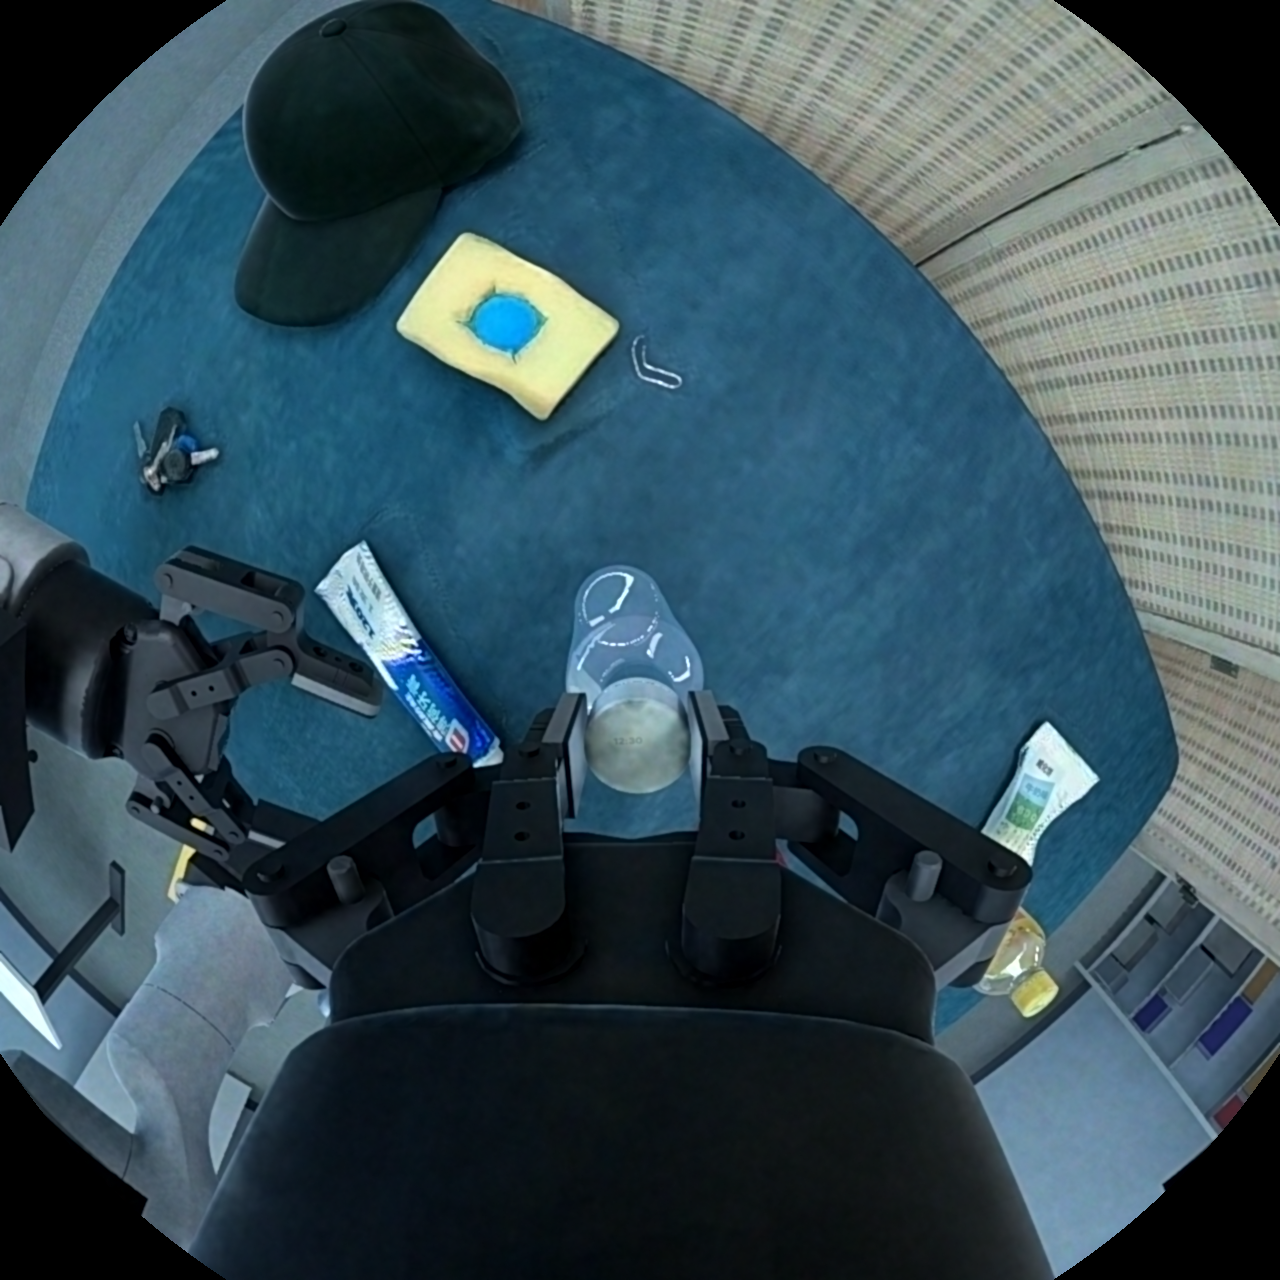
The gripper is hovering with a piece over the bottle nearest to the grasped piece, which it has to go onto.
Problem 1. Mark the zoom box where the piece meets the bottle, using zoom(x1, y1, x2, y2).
zoom(580, 630, 740, 790)
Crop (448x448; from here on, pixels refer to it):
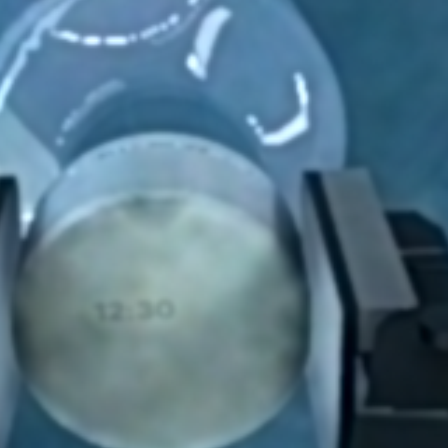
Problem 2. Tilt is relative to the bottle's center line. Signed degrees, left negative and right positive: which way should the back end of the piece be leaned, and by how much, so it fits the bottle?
+5°
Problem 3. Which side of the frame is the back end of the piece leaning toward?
Left
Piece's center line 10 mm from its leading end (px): [161, 302]
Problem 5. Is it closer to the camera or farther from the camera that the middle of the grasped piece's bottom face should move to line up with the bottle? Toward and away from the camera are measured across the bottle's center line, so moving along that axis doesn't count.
Farther
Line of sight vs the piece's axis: 26°
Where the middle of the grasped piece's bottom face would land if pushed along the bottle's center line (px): [153, 207]
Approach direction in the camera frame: [-0.07, -0.27, 0.96]
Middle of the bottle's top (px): [170, 224]
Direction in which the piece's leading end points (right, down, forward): [0.01, -0.29, 0.96]
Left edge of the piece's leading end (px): [26, 280]
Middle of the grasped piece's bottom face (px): [162, 261]
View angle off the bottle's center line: 24°
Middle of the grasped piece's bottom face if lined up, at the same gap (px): [181, 279]
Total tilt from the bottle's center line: 5°
